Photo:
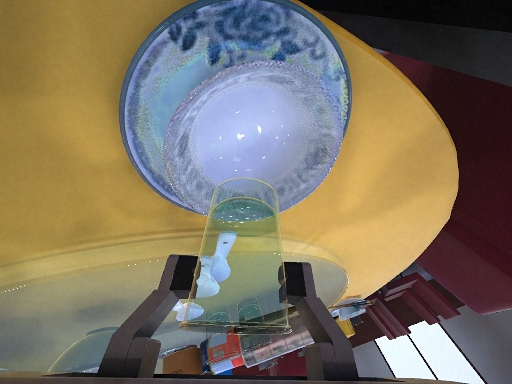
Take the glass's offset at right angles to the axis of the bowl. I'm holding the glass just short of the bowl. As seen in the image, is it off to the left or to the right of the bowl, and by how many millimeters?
To the left, 15.9 mm
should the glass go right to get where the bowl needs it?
yes
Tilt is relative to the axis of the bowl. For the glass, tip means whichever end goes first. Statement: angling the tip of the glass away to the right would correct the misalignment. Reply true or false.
false
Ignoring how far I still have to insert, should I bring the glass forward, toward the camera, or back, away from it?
I should bring it forward.
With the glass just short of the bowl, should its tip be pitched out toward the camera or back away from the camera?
Back away from the camera
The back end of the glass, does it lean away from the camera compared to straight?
Yes
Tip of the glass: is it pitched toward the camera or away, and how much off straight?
Toward, 9°
